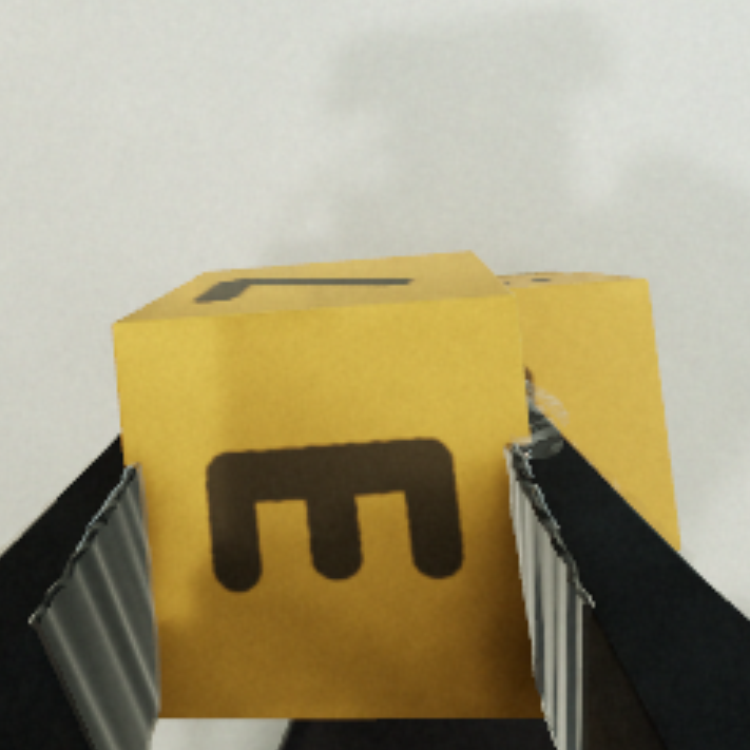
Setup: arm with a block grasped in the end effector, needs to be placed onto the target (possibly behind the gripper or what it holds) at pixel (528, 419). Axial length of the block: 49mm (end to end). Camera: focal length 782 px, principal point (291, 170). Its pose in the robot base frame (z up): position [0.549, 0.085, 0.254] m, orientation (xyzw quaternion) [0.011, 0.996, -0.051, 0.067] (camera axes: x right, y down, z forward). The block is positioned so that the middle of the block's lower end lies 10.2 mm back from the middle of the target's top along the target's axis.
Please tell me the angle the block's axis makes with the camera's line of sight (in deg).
16.5
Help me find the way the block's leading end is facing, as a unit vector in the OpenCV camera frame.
[0.13, 0.00, 0.99]
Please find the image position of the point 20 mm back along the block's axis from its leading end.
(341, 432)
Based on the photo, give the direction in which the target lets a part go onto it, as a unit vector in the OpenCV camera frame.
[0.13, 0.10, 0.99]
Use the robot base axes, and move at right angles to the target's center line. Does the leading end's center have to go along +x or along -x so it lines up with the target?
-x
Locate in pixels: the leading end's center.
(348, 395)
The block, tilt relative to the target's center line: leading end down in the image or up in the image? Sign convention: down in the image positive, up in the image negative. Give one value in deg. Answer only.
-6.0
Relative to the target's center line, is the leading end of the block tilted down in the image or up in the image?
up
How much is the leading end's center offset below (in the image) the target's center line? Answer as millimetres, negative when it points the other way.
-5.3
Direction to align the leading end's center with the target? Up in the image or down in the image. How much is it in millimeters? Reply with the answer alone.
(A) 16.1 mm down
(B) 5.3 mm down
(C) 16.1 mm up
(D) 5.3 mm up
B
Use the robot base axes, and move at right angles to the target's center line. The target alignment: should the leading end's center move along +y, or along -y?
+y
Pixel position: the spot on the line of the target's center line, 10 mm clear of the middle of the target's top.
(538, 431)
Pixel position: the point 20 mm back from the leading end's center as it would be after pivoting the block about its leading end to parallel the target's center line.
(340, 419)
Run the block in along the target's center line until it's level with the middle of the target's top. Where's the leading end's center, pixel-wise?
(351, 386)
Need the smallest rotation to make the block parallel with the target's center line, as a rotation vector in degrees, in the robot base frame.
[6, 0, 0]
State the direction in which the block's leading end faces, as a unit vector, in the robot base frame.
[0.00, -0.10, -0.99]
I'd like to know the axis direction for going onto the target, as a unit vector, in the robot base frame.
[0.00, 0.00, -1.00]
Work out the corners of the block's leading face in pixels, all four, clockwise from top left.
(204, 271), (473, 250), (499, 526), (228, 535)
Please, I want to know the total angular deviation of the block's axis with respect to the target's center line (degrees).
6.0
